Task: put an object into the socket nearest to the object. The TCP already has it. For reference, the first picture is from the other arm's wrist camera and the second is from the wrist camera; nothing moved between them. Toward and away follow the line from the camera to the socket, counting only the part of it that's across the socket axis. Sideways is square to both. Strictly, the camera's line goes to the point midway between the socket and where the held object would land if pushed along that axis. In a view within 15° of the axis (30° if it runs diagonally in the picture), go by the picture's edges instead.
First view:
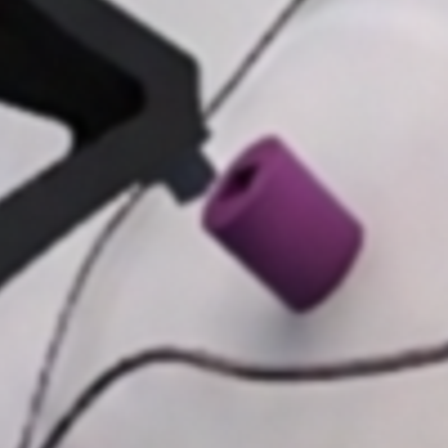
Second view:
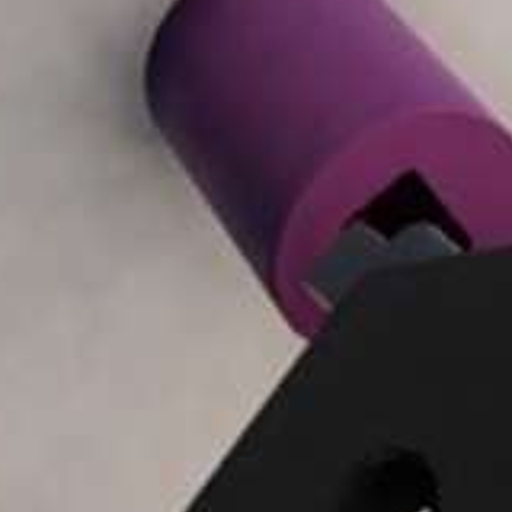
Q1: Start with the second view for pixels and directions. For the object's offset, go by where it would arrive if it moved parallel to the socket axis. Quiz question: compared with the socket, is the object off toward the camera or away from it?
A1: Toward it

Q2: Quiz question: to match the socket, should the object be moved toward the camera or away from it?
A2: Away from it

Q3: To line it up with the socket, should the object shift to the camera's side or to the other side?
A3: the other side

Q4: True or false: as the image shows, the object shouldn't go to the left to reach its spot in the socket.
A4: True

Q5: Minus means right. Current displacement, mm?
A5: 4 mm

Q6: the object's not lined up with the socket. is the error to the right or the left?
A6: to the left

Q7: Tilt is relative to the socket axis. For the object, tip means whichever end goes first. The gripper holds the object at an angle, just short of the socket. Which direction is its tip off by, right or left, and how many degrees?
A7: Left, 9 degrees

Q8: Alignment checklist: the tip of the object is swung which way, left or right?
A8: left
